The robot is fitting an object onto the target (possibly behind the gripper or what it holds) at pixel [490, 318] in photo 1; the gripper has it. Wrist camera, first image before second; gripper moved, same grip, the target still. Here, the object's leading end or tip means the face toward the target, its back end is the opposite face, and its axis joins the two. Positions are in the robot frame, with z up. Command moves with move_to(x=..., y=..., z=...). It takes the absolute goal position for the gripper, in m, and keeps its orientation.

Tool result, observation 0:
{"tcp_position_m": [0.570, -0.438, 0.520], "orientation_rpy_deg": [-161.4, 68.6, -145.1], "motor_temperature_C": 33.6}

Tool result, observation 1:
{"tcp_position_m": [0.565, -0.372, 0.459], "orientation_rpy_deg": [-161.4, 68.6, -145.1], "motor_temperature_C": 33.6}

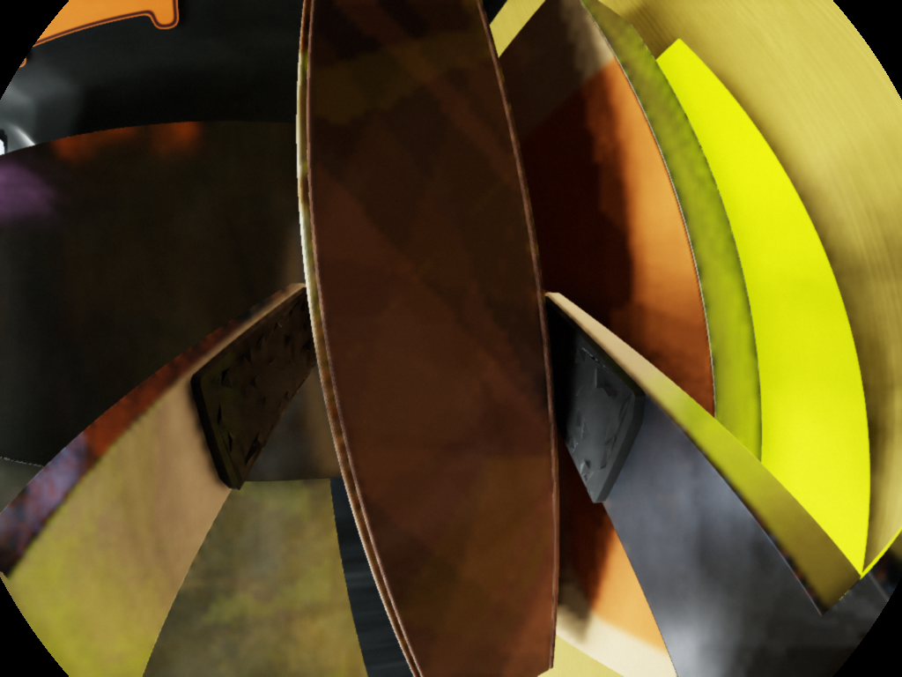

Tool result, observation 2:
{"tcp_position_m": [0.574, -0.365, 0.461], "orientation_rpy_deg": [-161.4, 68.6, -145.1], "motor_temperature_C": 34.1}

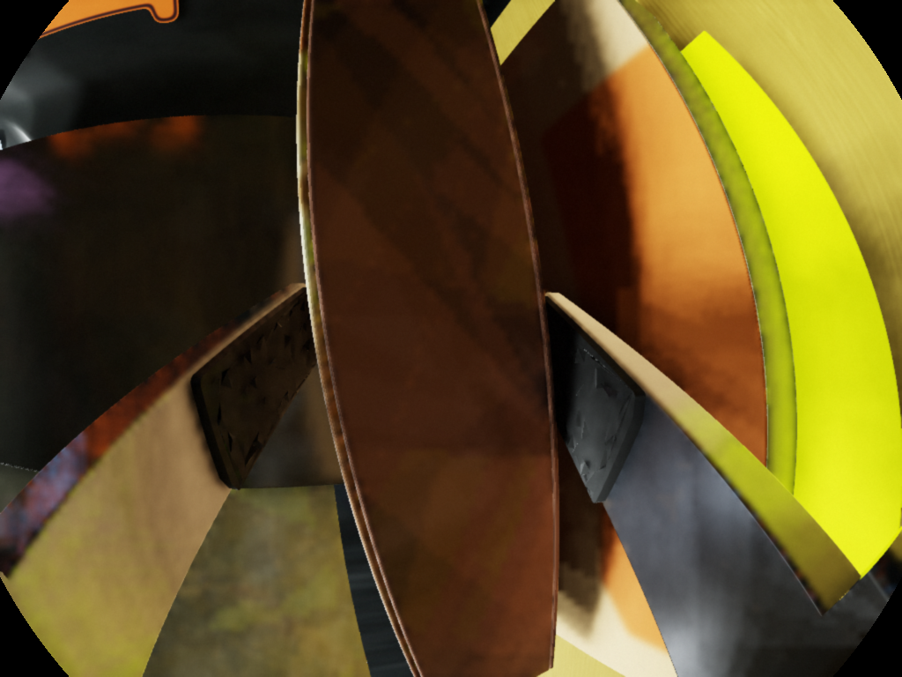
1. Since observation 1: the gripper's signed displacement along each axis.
[0.009, 0.007, 0.002]
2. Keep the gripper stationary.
move_to(x=0.574, y=-0.365, z=0.461)
